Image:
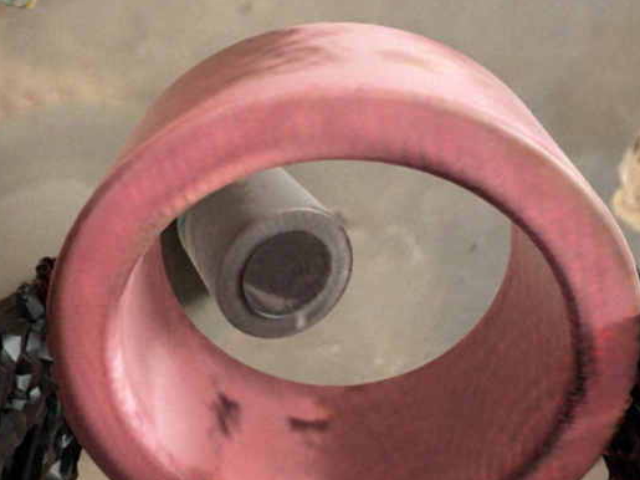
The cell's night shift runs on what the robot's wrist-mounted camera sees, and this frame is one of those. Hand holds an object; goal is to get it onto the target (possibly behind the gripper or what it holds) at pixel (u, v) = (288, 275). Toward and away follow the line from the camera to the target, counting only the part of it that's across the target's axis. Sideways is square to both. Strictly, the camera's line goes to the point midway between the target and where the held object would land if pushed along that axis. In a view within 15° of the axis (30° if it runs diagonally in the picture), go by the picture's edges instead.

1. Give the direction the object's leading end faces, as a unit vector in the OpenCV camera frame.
[0.04, -0.40, 0.92]

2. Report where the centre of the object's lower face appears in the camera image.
[333, 245]

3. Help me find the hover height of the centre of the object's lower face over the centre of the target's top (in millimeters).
19

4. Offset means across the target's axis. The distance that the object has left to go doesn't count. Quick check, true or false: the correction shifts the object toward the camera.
False

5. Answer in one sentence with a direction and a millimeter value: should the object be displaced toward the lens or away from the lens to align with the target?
It should be displaced 13 mm away from the lens.

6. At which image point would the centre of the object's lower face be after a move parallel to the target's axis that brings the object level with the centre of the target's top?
[287, 199]

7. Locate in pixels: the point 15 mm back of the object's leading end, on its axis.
[335, 302]

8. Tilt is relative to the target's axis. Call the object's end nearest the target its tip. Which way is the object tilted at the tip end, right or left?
Right

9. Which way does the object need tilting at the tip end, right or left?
Left

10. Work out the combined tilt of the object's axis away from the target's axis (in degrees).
25

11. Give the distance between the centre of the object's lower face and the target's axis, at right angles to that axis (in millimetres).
16
